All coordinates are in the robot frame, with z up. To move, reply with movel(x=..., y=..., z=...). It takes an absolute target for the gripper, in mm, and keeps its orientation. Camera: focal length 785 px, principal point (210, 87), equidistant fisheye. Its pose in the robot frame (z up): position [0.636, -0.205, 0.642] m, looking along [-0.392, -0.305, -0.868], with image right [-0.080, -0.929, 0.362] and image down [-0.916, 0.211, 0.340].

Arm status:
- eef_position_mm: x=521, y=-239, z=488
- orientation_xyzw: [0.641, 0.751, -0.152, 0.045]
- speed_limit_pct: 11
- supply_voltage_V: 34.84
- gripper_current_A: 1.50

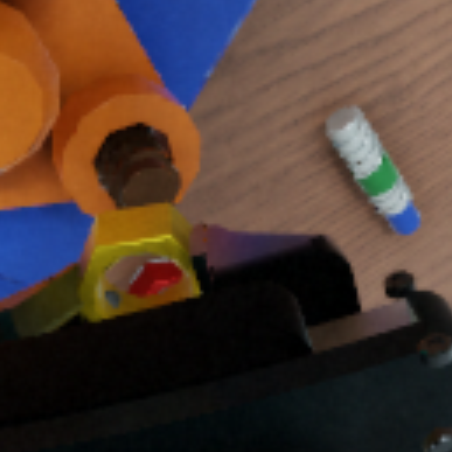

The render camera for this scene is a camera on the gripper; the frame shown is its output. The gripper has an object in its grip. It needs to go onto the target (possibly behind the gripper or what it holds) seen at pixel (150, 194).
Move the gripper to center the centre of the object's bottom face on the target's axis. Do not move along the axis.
movel(x=522, y=-249, z=488)
